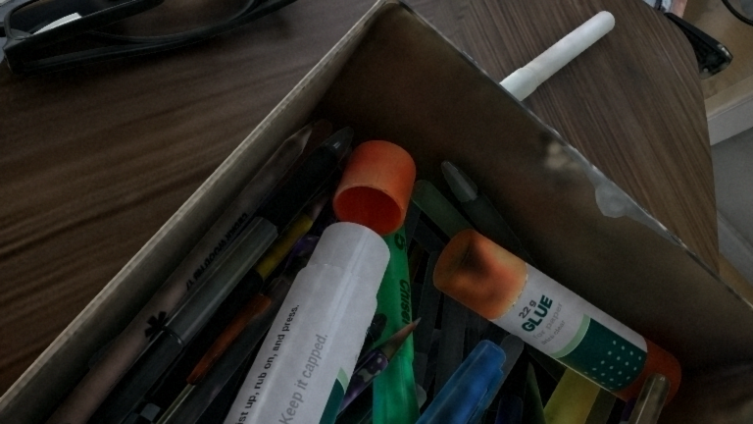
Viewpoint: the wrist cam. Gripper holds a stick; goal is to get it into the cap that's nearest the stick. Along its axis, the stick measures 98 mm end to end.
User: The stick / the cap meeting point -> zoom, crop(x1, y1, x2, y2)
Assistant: crop(140, 54, 510, 424)
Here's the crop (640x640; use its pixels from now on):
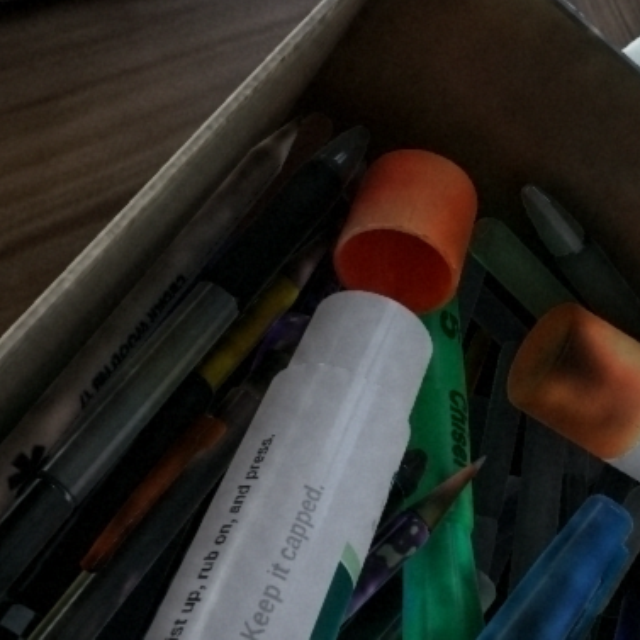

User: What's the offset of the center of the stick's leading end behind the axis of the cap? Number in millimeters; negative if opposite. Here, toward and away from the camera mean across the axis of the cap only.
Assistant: -5.4

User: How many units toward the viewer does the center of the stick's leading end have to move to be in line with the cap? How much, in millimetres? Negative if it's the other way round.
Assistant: -5.4

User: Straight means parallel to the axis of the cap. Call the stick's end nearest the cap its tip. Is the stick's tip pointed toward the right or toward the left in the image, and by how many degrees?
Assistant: Toward the right, 4°
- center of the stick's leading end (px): (372, 335)
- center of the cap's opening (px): (394, 272)
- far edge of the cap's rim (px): (382, 308)
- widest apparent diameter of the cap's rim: 117 px
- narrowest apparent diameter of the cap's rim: 79 px
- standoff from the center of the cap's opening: 22.1 mm
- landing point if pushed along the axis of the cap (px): (399, 254)
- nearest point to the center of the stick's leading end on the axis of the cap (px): (368, 352)
